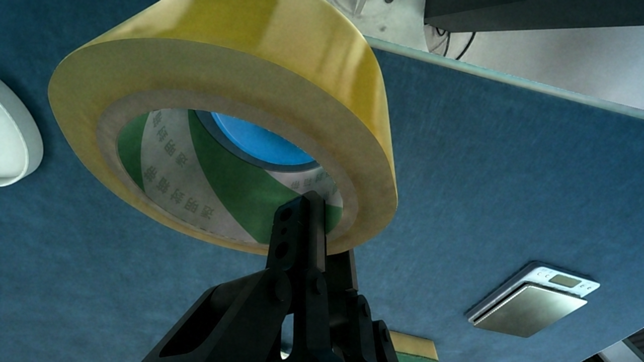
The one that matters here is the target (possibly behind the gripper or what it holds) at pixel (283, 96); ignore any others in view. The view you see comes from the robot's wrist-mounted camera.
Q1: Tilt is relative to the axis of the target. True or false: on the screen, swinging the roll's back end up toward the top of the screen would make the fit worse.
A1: False

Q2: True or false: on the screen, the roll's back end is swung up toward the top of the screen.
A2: False

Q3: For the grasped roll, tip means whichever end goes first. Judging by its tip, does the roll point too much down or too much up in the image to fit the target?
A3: up

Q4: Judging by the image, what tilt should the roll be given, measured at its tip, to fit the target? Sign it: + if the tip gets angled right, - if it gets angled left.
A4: -8°
